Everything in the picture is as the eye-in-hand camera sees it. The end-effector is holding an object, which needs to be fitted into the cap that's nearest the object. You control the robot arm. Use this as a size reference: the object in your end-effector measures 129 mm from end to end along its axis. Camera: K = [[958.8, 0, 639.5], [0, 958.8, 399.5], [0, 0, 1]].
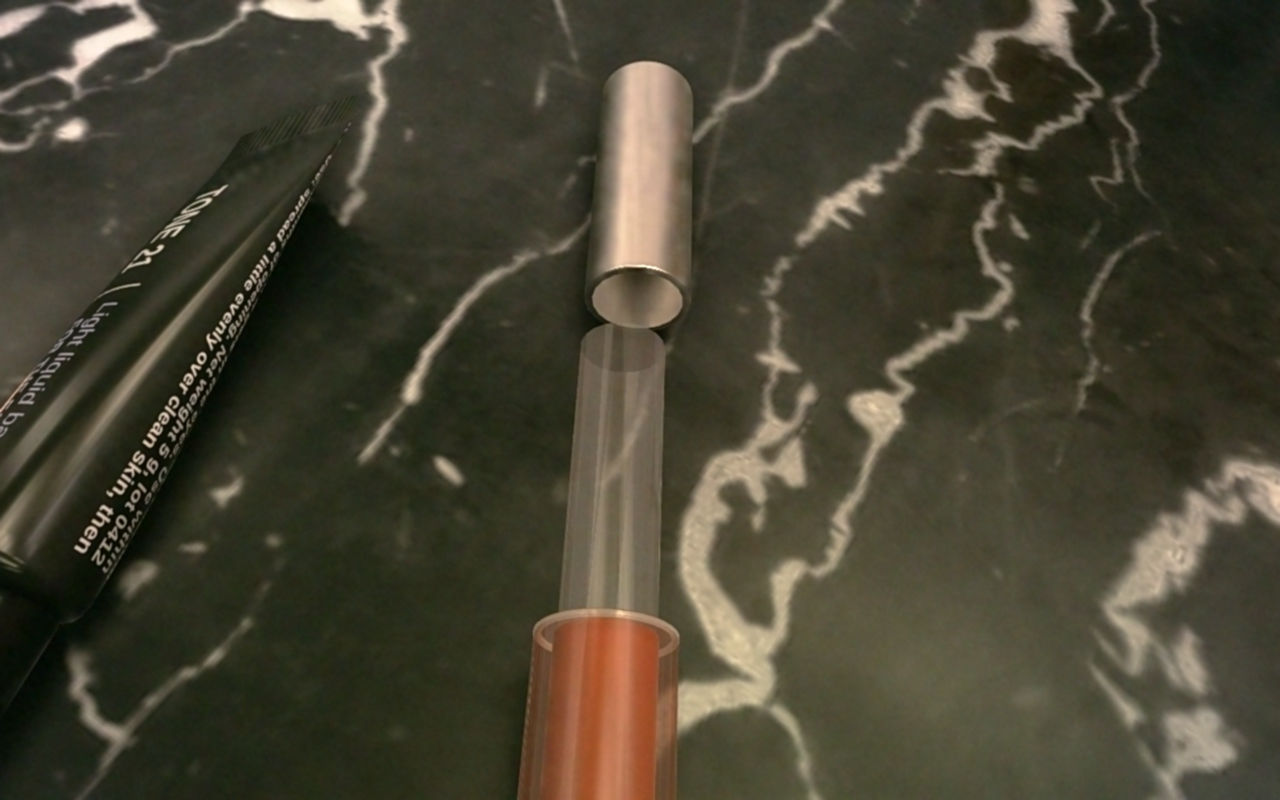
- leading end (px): (622, 348)
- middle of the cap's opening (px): (637, 301)
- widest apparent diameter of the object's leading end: 84 px
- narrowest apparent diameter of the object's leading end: 49 px
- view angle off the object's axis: 54°
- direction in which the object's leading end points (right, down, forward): [0.04, -0.84, 0.54]
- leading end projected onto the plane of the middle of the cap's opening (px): (626, 291)
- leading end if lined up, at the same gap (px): (634, 357)
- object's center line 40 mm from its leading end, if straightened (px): (604, 667)
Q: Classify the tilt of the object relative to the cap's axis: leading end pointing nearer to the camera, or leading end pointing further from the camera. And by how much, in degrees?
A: further, 1°
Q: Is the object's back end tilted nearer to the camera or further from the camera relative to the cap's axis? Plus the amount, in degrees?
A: nearer, 1°
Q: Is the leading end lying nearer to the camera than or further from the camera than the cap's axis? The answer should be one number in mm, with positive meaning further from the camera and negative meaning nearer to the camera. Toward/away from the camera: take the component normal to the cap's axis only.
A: -2.0
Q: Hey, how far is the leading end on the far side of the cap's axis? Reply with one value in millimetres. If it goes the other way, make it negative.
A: -2.0
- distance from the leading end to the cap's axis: 2.5 mm
